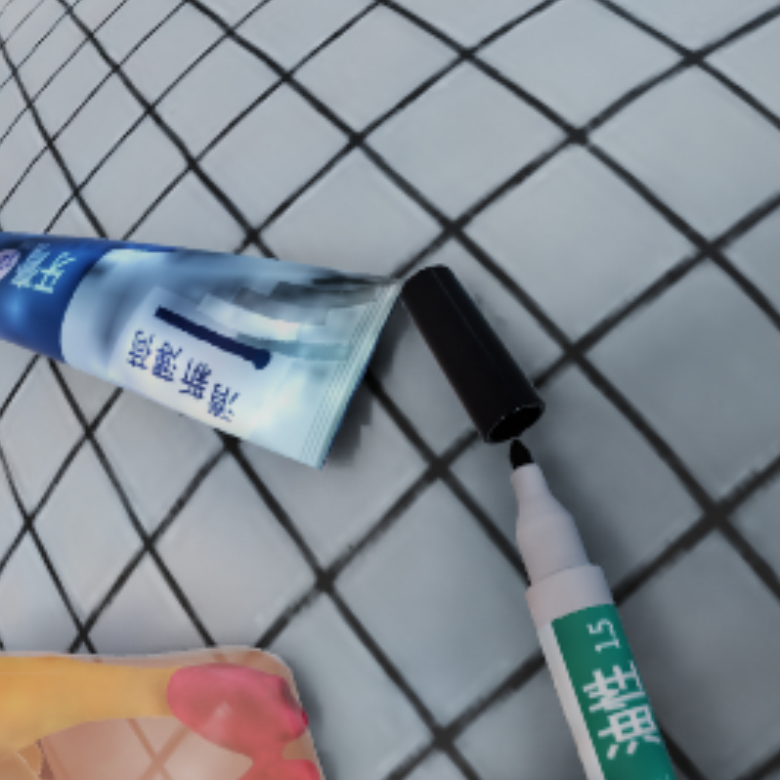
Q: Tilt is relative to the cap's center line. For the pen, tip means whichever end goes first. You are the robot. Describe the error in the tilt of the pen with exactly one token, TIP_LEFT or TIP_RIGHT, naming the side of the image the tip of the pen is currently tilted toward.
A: TIP_RIGHT

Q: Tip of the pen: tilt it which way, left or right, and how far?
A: 11.3° to the left

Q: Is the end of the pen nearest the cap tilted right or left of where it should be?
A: right

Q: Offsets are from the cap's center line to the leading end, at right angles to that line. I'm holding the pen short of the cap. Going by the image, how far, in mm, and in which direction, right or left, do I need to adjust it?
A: 2.1 mm, right

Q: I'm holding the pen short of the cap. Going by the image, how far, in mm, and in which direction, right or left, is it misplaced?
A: 2.1 mm, left

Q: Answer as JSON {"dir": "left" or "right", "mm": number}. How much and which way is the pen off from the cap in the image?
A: {"dir": "left", "mm": 2.1}

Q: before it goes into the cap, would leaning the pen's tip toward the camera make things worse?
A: no

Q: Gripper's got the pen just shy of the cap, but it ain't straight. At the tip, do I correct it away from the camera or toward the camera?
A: Toward

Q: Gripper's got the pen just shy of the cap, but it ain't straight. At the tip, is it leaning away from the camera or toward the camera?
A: Away
